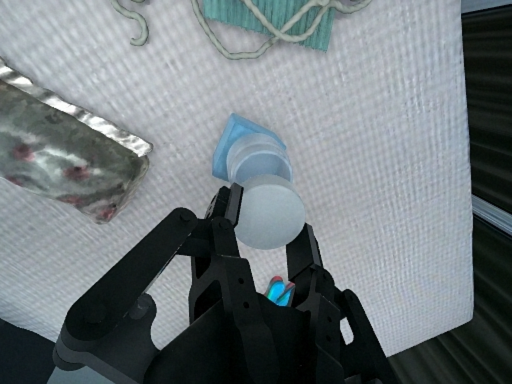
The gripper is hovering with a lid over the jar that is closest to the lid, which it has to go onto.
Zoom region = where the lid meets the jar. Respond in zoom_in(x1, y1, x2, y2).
zoom_in(130, 110, 310, 290)
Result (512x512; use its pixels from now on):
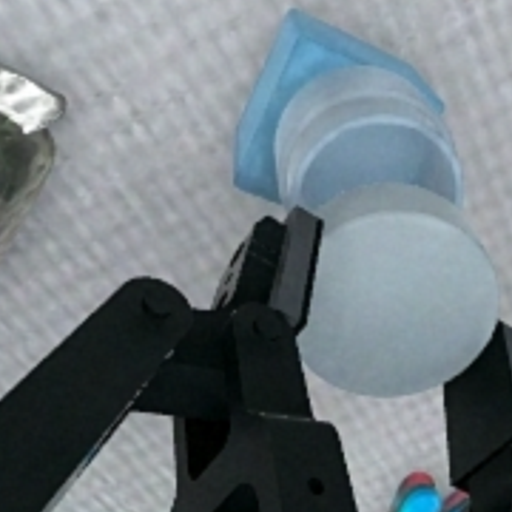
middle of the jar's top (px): (379, 200)
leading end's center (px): (384, 273)
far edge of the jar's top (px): (404, 271)
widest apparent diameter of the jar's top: 178 px
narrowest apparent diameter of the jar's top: 158 px
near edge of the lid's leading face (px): (352, 187)
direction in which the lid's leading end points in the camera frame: [-0.07, -0.43, 0.90]
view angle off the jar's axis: 27°
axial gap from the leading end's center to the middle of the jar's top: 9.8 mm
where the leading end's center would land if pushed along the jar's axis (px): (378, 255)
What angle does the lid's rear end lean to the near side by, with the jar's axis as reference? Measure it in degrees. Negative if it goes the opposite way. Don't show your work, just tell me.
3
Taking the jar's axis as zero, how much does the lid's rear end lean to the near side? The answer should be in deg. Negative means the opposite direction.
3
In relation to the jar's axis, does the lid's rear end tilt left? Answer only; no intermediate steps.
yes
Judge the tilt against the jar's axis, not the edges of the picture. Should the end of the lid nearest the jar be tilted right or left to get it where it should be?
left
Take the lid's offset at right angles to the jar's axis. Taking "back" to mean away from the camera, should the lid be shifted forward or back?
forward
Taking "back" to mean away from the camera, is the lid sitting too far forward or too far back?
too far back
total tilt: 5°
